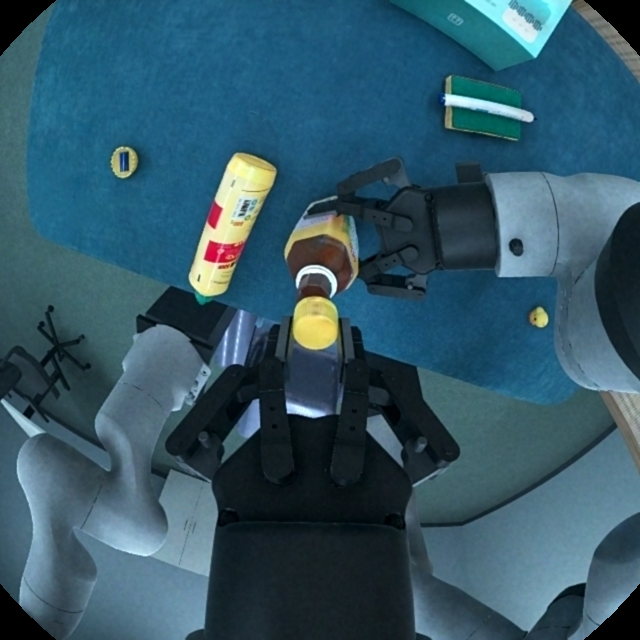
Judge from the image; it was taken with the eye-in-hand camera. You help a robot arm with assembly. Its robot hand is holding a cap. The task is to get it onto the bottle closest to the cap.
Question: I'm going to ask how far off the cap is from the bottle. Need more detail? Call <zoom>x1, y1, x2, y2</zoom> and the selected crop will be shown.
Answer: <zoom>280, 250, 380, 350</zoom>
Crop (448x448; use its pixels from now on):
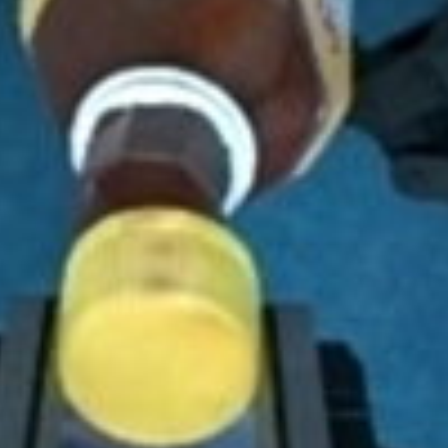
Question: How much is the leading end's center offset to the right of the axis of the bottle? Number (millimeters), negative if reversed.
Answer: 3.4
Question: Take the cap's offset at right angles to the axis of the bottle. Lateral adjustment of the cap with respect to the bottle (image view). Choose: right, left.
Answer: Left
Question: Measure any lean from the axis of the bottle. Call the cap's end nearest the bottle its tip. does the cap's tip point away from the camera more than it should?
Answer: no
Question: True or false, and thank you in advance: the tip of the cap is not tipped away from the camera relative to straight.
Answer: True
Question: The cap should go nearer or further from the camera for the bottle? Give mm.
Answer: Nearer, 7.5 mm.
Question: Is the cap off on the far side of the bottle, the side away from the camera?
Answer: Yes
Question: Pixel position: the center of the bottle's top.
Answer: [148, 217]
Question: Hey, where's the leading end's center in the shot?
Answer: [158, 288]
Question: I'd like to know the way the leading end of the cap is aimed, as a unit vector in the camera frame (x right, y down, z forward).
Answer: [0.02, -0.65, 0.76]
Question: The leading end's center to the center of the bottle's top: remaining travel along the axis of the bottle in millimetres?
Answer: 6.9 mm
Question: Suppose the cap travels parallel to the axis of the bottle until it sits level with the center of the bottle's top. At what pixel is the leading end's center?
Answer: [162, 262]
